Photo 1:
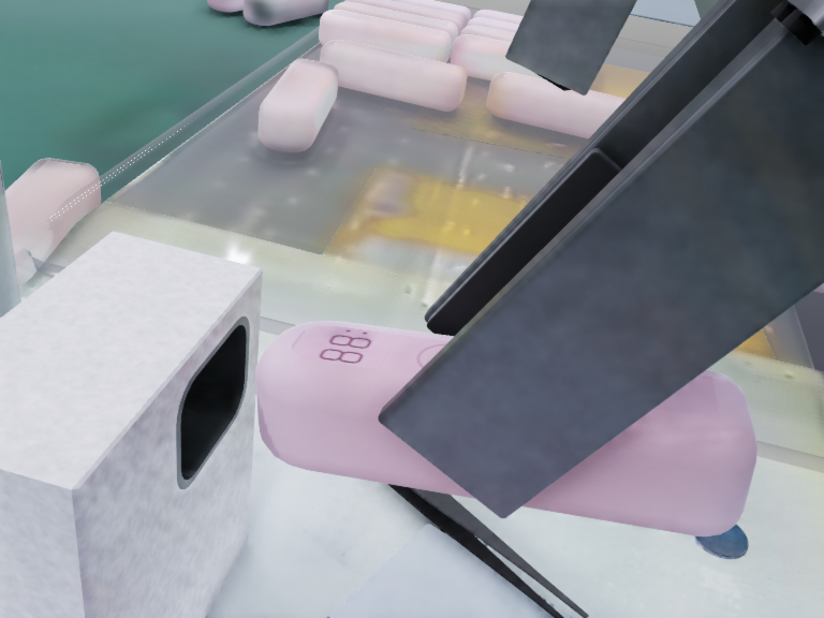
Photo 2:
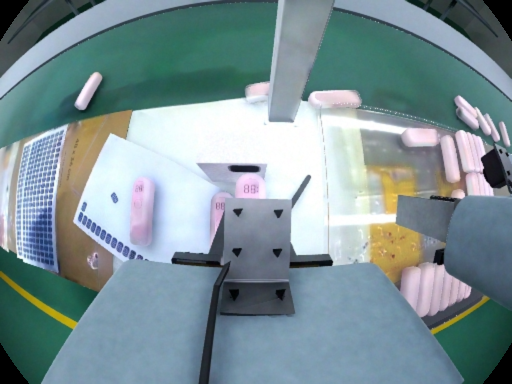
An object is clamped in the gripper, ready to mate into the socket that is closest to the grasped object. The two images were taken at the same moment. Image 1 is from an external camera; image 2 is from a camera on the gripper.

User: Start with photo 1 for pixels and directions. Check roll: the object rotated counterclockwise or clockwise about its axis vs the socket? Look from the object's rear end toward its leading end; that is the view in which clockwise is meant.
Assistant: clockwise
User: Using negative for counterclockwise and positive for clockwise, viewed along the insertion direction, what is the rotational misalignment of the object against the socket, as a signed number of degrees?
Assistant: +5°
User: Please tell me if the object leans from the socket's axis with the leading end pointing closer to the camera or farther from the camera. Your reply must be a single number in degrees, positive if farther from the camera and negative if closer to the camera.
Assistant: 5
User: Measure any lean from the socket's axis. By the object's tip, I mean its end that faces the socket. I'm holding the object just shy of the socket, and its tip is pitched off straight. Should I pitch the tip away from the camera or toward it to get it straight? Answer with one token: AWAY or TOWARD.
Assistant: TOWARD
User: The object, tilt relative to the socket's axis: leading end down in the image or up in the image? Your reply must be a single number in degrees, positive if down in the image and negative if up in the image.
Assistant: 6
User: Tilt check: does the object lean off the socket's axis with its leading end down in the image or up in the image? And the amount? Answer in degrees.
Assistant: down, 6 deg
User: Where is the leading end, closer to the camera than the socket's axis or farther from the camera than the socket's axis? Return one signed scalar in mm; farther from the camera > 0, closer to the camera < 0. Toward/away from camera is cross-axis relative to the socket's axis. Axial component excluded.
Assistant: 4.2
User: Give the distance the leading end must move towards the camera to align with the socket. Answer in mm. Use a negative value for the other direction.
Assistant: 4.2
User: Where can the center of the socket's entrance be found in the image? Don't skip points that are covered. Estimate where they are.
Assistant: [215, 400]
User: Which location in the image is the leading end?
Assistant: [264, 383]
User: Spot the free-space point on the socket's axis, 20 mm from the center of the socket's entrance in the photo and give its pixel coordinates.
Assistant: [307, 425]
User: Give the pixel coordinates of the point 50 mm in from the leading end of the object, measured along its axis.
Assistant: [498, 419]
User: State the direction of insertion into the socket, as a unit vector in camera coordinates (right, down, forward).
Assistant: [-0.96, -0.24, 0.13]
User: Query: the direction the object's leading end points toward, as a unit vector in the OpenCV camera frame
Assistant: [-0.97, -0.12, 0.19]
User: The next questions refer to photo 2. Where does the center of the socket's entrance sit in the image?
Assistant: [244, 169]
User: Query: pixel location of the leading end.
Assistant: [250, 175]
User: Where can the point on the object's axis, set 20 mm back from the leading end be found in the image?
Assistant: [250, 194]
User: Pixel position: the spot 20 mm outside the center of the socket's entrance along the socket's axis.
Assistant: [243, 187]
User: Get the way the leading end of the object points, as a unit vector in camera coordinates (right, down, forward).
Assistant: [0.02, -0.95, 0.30]
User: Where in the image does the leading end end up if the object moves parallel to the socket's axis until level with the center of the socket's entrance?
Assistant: [250, 168]
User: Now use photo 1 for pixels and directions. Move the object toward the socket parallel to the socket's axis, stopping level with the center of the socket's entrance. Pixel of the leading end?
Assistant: [229, 374]
